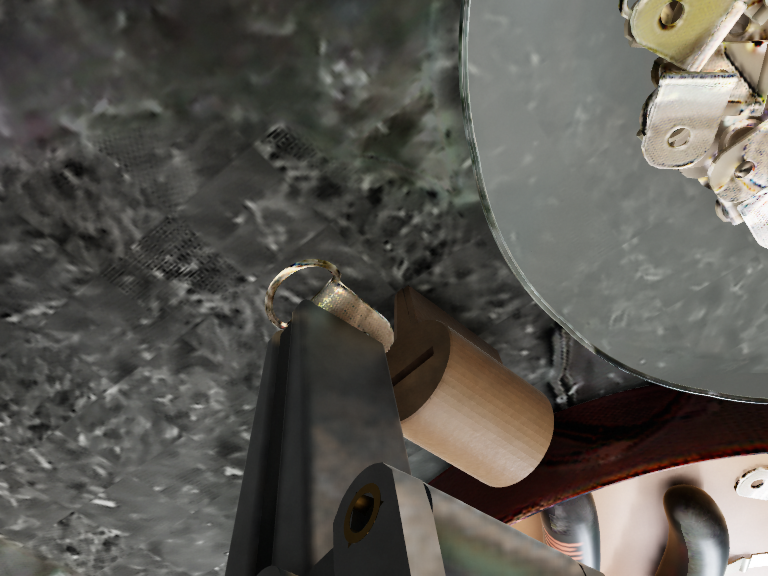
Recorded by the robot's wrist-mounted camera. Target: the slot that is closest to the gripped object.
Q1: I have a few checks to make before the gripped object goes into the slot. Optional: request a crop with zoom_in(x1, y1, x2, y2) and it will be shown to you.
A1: zoom_in(240, 200, 480, 440)
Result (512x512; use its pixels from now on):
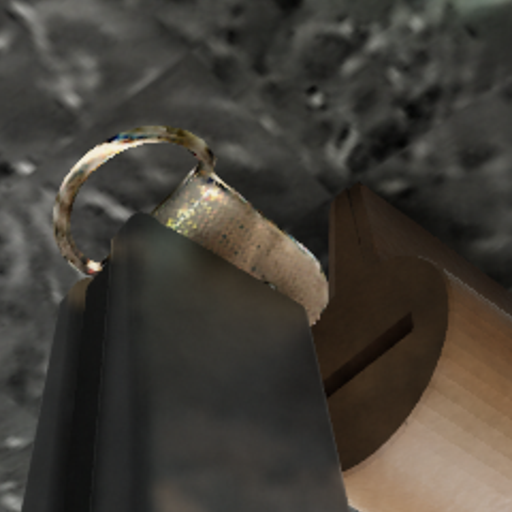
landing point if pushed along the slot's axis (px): (357, 368)
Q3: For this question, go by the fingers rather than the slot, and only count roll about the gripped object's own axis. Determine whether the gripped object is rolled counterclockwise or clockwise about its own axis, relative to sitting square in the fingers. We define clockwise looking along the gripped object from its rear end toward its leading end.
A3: counterclockwise
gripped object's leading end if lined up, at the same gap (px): (304, 328)
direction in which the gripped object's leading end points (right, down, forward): [0.70, 0.59, 0.41]
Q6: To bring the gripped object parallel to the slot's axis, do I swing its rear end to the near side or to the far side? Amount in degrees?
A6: near side, 1°
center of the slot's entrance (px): (358, 363)
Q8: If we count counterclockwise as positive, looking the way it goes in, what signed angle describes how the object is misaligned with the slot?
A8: 12°
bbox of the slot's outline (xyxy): [307, 311, 413, 413]
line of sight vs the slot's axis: 58°
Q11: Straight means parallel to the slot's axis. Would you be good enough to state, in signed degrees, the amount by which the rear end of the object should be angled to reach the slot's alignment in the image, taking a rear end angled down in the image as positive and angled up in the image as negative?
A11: +5°
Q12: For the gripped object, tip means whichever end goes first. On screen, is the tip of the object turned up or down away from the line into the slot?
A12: down
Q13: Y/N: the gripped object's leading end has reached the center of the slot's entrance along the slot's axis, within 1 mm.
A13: no
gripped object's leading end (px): (302, 333)
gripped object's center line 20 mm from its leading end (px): (159, 222)
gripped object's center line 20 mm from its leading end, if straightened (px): (150, 236)
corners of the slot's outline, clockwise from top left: (307, 394), (411, 311), (413, 329), (308, 413)
